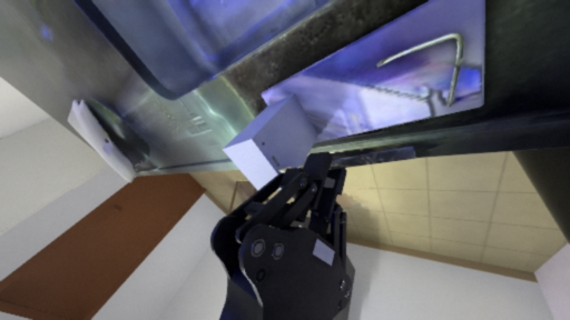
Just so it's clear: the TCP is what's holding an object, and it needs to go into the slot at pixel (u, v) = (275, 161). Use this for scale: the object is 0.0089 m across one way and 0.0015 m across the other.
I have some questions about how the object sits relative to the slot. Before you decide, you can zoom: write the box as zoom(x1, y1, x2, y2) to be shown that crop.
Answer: zoom(230, 110, 350, 230)
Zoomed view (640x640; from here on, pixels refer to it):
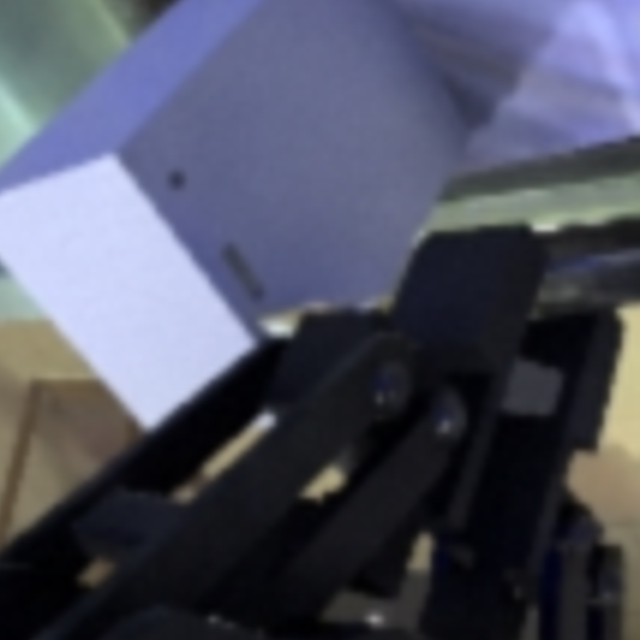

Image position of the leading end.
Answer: [274, 332]

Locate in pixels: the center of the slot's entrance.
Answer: [244, 273]

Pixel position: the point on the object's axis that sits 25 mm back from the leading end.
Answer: [403, 313]

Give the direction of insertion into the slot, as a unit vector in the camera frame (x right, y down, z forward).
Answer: [-0.75, 0.14, 0.65]

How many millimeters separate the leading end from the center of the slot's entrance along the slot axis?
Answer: 1.1 mm

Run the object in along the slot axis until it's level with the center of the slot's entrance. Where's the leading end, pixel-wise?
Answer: [269, 332]

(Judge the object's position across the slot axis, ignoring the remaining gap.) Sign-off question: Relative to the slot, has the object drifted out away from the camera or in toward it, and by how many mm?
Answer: Out away from the camera, 3.5 mm

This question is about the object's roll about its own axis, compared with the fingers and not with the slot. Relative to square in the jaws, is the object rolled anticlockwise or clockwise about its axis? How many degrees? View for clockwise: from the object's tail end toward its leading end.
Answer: Unclear from this view: probably between 11° clockwise and 25° anticlockwise. A closer look or another angle would help.

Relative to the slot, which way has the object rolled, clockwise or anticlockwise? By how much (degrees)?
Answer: Hard to tell from this view: probably between 3° clockwise and 33° anticlockwise. A closer look or another angle would help.

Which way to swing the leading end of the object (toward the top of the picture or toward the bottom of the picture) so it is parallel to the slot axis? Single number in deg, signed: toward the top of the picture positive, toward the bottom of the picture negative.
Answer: 1

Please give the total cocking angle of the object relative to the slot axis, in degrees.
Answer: 1
